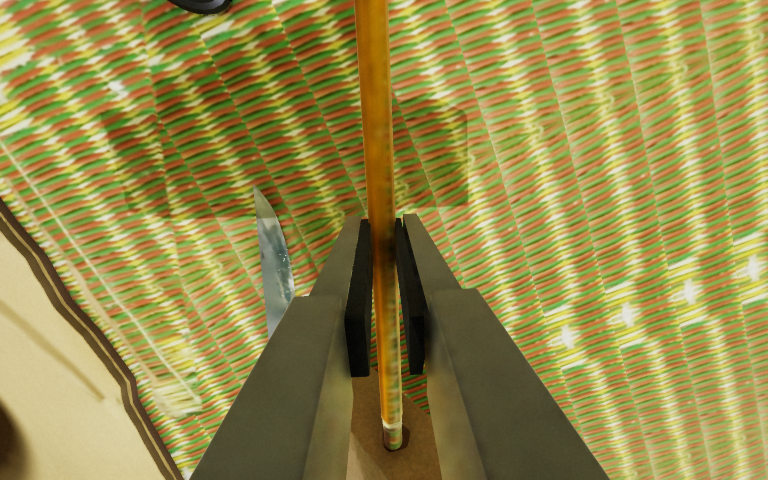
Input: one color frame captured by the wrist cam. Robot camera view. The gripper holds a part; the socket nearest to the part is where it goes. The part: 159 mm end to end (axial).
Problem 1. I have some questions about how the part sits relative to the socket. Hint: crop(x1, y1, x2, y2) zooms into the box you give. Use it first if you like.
crop(310, 340, 450, 480)
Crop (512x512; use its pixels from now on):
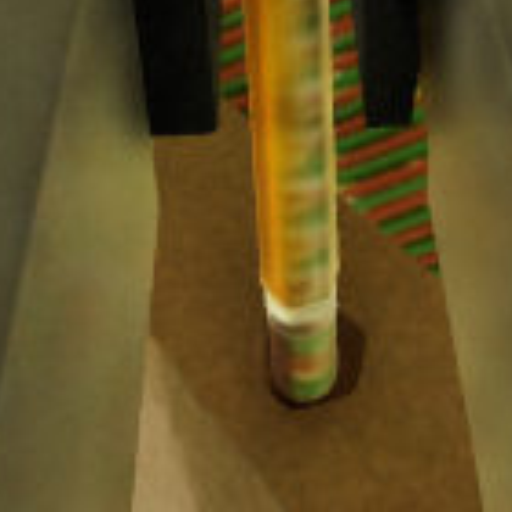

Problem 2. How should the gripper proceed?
Tilt the part's back end 6° to the far side, pivoting on its leading end. Move the part 4 mm to the far side. Then guide it straight in.
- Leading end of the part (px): [305, 374]
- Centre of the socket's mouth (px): [308, 351]
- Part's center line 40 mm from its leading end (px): [289, 61]
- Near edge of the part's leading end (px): [306, 408]
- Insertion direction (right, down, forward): [0.04, 0.98, 0.21]
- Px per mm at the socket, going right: 9.1
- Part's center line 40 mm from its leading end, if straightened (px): [289, 34]
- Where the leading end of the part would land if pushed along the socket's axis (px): [305, 388]
